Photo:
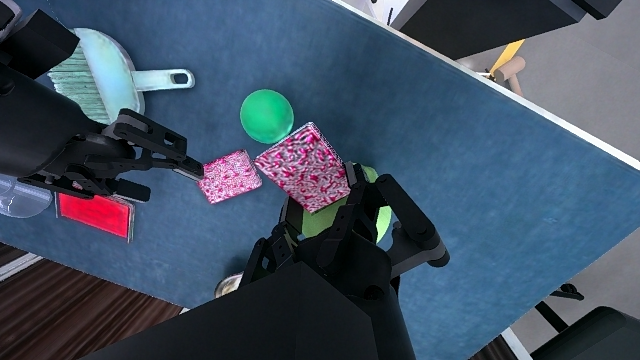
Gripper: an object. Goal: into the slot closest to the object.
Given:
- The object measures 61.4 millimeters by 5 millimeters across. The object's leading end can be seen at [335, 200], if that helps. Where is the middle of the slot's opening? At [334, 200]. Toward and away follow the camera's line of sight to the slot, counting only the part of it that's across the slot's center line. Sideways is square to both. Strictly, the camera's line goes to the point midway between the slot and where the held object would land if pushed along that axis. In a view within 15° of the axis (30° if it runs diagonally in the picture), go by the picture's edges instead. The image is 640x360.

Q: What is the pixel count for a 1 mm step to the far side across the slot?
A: 0.7

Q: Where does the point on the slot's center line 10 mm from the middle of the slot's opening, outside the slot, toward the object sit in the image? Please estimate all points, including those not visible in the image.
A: [329, 196]

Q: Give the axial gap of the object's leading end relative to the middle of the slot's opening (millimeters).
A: 2.5 mm

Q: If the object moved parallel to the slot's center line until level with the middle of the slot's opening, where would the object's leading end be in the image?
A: [336, 201]

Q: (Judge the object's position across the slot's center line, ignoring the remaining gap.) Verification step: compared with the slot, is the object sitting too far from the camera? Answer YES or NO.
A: NO

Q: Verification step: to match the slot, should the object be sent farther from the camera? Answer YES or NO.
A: YES

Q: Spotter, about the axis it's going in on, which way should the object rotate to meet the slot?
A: Counterclockwise

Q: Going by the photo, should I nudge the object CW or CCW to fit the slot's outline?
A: Nudge it 3° CCW.

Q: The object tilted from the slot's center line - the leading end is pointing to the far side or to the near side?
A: near side

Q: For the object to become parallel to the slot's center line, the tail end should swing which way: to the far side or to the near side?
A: near side
